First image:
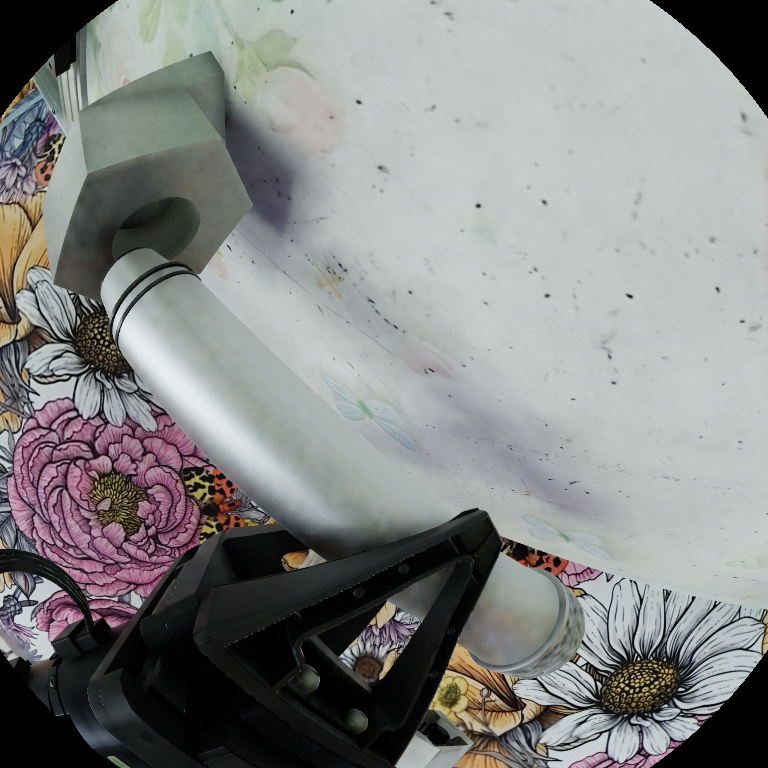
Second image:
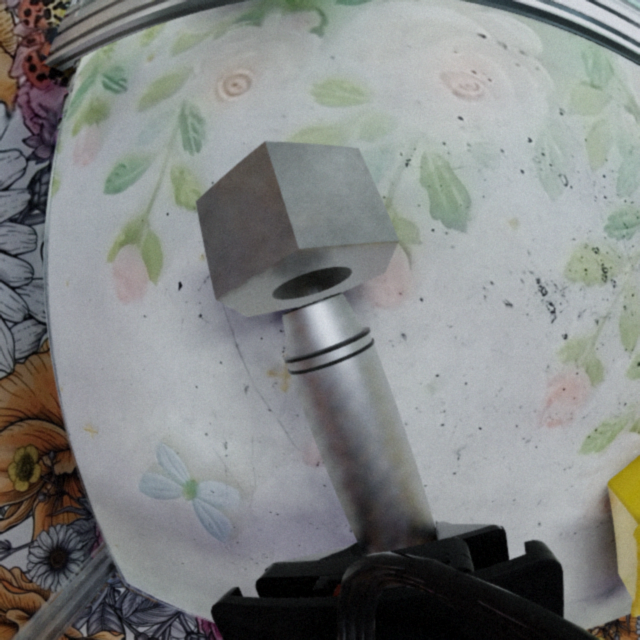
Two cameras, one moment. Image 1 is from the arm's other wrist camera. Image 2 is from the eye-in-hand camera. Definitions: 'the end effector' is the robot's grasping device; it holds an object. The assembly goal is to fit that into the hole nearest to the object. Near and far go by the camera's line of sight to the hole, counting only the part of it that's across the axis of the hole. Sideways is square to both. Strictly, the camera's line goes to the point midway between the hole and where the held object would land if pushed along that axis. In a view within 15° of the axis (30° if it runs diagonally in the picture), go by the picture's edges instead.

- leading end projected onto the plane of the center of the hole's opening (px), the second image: (303, 276)
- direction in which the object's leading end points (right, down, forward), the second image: [-0.34, -0.94, -0.05]
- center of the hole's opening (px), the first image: (157, 236)
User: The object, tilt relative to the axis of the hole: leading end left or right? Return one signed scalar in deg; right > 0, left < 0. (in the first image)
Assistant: -12
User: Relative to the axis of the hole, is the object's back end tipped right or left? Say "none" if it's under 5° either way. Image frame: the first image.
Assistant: right
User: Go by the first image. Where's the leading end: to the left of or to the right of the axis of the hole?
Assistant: left
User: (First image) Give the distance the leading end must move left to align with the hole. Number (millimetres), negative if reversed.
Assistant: -15
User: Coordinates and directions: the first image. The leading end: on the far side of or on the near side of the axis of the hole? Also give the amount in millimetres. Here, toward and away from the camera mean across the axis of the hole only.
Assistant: 0 mm
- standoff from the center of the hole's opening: 11 mm
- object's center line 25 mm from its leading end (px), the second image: (334, 364)
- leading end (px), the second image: (311, 302)
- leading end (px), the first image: (129, 276)
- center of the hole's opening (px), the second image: (312, 284)
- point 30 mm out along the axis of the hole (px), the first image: (186, 297)
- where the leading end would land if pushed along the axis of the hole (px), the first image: (121, 255)
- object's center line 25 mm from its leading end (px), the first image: (167, 324)
